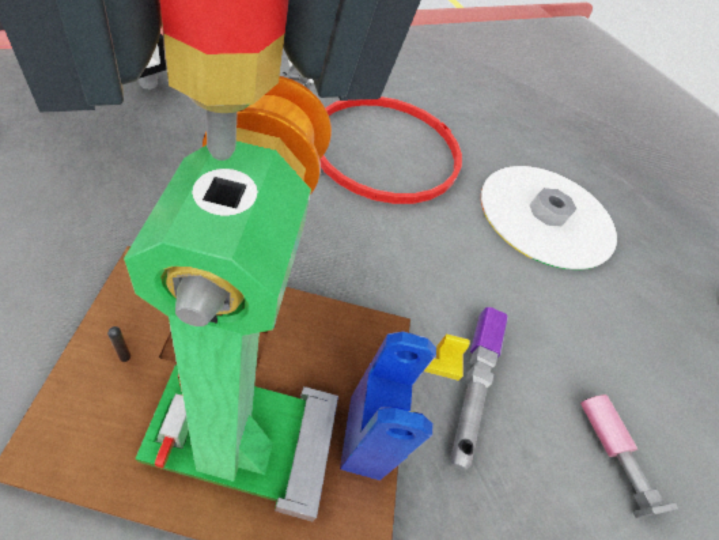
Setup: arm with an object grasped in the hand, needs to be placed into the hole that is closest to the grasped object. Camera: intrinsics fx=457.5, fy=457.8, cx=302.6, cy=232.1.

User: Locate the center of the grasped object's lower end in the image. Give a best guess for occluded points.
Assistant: x=221, y=154
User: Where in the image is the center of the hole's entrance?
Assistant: x=225, y=191
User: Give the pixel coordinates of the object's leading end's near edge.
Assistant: x=221, y=163
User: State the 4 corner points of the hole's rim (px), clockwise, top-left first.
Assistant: x=215, y=176, x=245, y=184, x=235, y=207, x=203, y=198
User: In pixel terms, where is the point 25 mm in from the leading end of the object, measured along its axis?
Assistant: x=222, y=20
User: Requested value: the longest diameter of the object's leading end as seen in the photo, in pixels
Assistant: 26 px
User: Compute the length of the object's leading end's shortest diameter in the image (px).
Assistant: 18 px
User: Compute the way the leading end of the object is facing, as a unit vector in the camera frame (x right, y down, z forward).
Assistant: [-0.15, 0.60, 0.79]
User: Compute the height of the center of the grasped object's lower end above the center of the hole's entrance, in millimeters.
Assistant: 12.5 mm
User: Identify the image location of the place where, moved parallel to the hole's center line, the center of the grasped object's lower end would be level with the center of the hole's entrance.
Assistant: x=222, y=201
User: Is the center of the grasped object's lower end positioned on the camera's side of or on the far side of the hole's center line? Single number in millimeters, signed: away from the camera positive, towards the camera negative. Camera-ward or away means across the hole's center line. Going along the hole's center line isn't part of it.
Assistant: -2.7
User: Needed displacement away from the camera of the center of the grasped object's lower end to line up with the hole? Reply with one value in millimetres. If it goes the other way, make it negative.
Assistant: 2.7
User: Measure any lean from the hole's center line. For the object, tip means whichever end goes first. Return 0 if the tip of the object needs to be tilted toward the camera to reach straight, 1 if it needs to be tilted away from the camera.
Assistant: 0
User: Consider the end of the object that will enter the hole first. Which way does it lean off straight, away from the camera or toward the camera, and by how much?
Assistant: Away from the camera, 1.5°
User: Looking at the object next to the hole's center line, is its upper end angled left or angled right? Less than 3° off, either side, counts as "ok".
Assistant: ok
